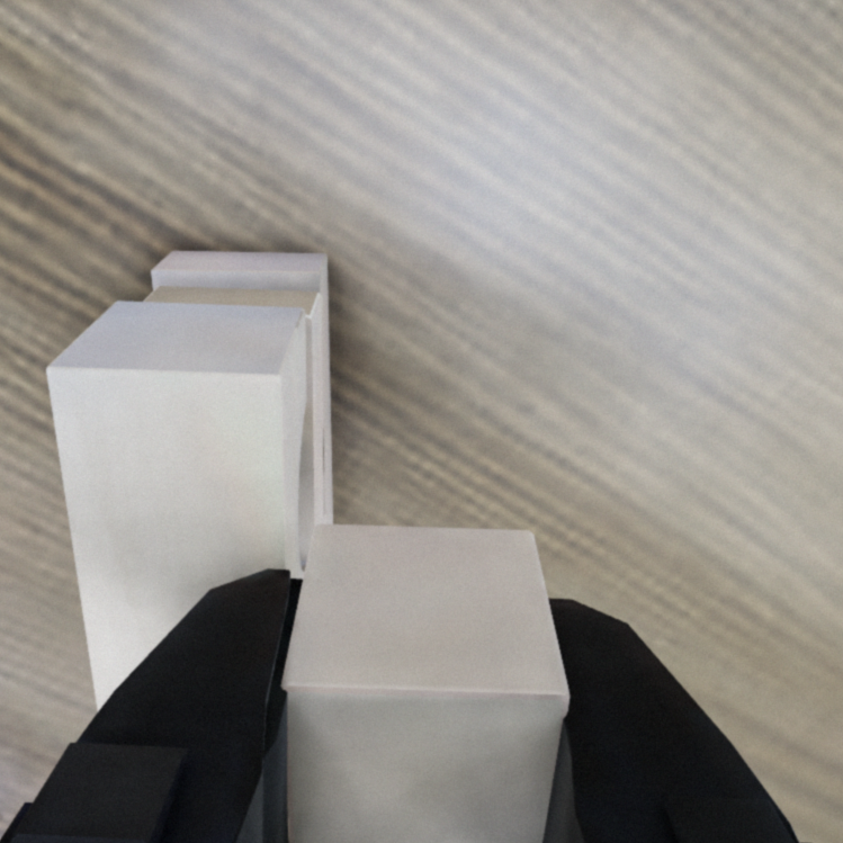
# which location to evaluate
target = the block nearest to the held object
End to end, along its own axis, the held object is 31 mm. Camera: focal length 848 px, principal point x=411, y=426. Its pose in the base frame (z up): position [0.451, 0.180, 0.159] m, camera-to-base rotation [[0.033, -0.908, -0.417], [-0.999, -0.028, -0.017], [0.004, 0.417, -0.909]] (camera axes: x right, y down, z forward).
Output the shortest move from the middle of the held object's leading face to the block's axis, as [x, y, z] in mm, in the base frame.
[2.3, 33.7, 0.0]

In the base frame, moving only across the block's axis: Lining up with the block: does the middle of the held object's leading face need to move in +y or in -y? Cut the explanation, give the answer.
+y

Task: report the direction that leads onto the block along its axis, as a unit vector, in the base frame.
[0.00, 0.00, -1.00]

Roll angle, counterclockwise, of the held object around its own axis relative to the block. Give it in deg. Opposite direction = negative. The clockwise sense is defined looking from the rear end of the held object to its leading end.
0

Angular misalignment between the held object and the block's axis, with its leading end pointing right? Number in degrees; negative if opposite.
0

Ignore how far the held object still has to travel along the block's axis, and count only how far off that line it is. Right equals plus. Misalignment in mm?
34 mm

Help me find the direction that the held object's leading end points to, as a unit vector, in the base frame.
[0.01, -0.01, -1.00]

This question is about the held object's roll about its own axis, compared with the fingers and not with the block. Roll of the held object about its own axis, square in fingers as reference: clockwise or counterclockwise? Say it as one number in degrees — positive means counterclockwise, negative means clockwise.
1

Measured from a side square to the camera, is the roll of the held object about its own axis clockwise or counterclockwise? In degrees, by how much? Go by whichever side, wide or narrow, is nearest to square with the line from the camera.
2° clockwise

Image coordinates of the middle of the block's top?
x=181, y=576

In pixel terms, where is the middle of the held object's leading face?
x=420, y=613

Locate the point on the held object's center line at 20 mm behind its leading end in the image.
x=420, y=720

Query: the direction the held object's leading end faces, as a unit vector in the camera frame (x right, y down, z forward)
[0.00, -0.43, 0.90]

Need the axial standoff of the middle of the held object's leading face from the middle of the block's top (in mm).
4

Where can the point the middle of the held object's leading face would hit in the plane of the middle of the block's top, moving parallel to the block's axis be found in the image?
x=419, y=595

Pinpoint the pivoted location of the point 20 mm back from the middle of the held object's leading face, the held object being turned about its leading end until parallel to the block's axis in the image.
x=422, y=719
